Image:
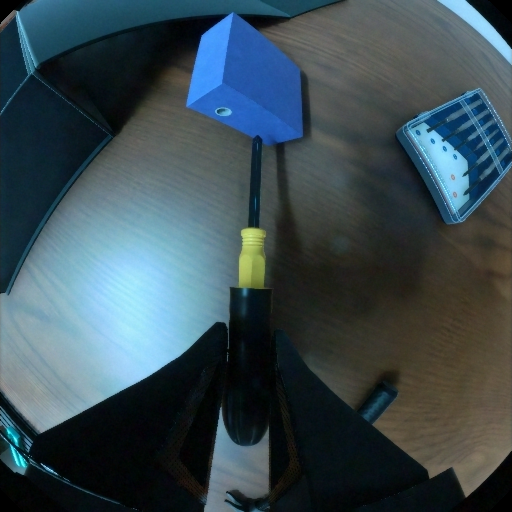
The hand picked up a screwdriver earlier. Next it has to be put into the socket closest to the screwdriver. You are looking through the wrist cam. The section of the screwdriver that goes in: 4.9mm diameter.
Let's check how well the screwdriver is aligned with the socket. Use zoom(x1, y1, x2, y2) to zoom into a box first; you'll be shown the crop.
zoom(180, 80, 290, 190)
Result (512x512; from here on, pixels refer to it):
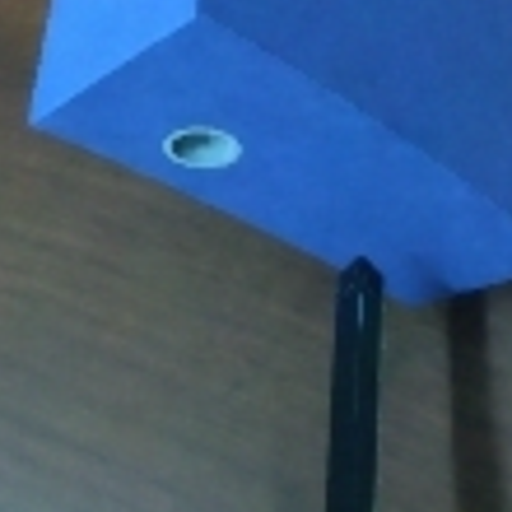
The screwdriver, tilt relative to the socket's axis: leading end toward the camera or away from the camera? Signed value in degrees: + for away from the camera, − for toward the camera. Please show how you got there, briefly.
Leading end at [361, 258]
20 mm back along its center line: [354, 426]
If it were straight, that would be at [354, 436]
The difference has a component of 8.6 px toward the camera
At about 3.23 px/mm, that's 8.6 / 3.23 = 2.7 mm
Its back end leans asin(2.7 / 20) = 8° that way, so its leading end points away from the camera
=> 8
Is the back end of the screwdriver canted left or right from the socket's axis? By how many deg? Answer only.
Left, 1 degree
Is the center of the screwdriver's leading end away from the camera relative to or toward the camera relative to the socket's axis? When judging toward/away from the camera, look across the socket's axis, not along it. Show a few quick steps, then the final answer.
Leading end at [361, 258], socket at [201, 148]
Gap along the axis ≈ 4.9 mm
Pushed straight in, it lands at [363, 218]
Its miss has a component of 61.6 px away from the camera
Scale that way ≈ 4.92 px/mm
Offset = 61.6 / 4.92 = 12.5 mm
=> Away
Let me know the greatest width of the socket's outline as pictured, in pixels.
63 px
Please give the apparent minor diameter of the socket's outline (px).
32 px
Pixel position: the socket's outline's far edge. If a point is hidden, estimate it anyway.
[202, 164]
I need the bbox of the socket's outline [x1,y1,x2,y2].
[170, 132, 233, 164]
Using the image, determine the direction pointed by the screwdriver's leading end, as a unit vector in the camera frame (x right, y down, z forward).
[0.04, -0.99, 0.10]
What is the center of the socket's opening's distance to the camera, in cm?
11.0 cm
